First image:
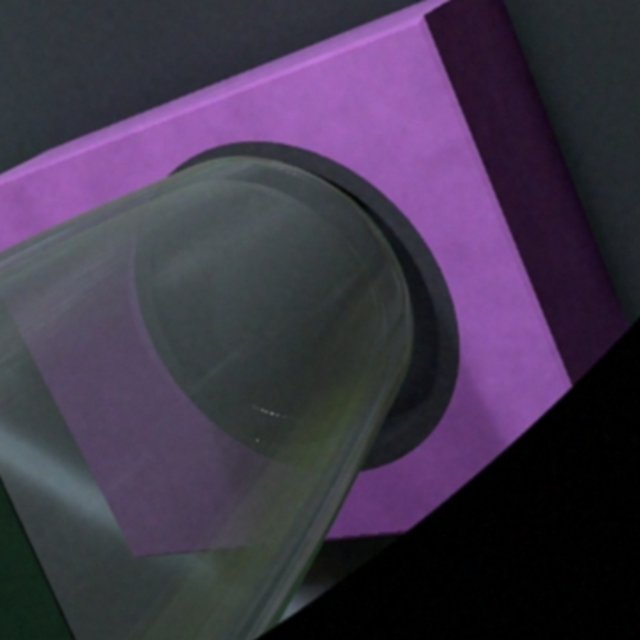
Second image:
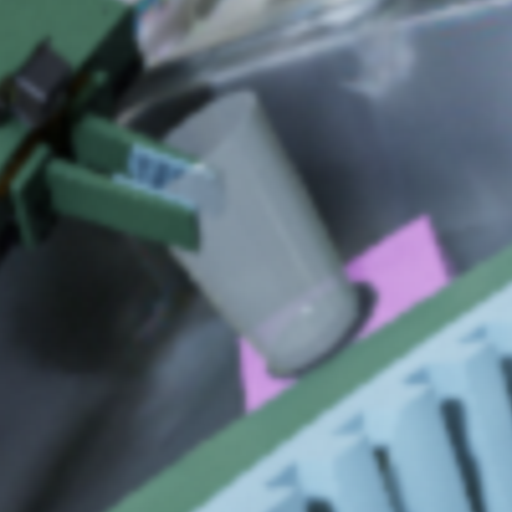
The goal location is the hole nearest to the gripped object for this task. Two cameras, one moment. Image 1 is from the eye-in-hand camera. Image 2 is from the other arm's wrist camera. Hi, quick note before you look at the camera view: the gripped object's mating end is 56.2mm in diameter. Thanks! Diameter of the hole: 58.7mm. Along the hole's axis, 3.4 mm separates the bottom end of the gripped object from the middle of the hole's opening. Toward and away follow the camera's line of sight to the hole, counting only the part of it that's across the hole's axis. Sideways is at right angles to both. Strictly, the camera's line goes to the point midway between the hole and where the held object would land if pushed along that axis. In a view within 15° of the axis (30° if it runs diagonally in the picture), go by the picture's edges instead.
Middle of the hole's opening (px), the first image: [286, 315]
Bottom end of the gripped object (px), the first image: [276, 295]
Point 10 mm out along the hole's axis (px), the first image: [259, 340]
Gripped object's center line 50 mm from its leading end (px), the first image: [115, 448]
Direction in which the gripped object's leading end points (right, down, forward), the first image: [0.43, -0.39, 0.81]
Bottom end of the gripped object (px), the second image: [315, 332]
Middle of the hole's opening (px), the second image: [321, 330]
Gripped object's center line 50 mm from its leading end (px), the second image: [259, 250]
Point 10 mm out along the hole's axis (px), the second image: [311, 314]
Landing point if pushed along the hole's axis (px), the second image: [318, 338]
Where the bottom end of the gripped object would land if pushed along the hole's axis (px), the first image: [285, 287]
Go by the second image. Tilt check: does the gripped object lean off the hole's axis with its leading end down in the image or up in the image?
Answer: Up
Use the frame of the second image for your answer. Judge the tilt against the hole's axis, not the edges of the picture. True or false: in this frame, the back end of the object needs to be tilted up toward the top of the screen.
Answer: True
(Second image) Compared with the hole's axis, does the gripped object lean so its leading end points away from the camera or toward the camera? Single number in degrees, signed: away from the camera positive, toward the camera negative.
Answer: -1
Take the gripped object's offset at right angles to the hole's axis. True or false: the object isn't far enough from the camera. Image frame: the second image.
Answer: True
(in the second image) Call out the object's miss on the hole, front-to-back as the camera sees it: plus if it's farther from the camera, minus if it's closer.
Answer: -4.7 mm
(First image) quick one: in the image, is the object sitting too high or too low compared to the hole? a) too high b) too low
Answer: a
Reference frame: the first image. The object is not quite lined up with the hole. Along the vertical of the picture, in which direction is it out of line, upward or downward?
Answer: Upward
